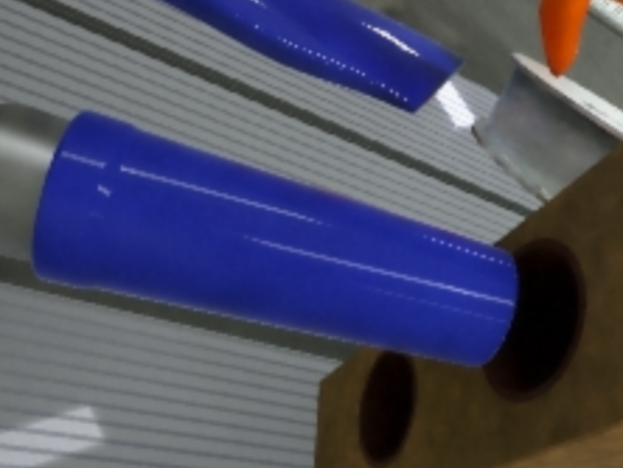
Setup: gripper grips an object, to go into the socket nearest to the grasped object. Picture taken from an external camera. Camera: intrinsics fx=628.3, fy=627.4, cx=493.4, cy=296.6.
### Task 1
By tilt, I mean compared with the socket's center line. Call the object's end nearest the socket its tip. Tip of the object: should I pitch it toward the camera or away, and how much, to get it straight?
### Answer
Away, 9°
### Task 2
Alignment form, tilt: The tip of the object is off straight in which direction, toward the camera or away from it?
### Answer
The tip is off straight by 9° toward the camera.
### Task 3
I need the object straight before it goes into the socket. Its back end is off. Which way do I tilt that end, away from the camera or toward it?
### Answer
Toward the camera.
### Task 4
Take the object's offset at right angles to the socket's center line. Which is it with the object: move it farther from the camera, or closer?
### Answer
Move it closer to the camera, 2 mm.
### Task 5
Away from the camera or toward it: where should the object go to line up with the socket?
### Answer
Toward it
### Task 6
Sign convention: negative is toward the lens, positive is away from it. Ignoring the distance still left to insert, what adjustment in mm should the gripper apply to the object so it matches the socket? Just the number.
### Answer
-2
